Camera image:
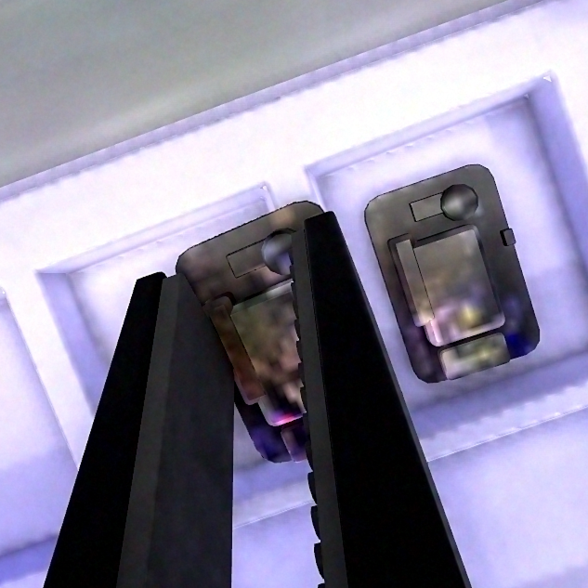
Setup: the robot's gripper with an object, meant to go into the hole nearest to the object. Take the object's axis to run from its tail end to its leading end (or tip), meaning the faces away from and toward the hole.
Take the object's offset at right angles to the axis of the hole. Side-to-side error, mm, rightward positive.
16.8 mm
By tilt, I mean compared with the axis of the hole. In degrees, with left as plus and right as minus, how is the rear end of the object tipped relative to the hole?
+4°
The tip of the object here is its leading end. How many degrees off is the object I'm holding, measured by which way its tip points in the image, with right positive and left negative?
4°
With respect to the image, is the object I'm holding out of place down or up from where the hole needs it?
up
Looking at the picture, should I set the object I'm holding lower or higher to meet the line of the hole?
lower
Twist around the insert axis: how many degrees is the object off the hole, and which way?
3°, counterclockwise
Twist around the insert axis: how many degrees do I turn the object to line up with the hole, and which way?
3°, clockwise
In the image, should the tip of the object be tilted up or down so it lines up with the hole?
down
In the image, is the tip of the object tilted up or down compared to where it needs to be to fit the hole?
up
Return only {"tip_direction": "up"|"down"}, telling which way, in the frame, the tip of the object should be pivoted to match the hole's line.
{"tip_direction": "down"}
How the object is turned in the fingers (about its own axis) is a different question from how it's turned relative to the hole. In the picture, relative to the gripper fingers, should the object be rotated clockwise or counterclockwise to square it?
It should be rotated clockwise.
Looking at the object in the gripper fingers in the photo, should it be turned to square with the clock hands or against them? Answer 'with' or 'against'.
with
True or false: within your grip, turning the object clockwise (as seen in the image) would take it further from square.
False
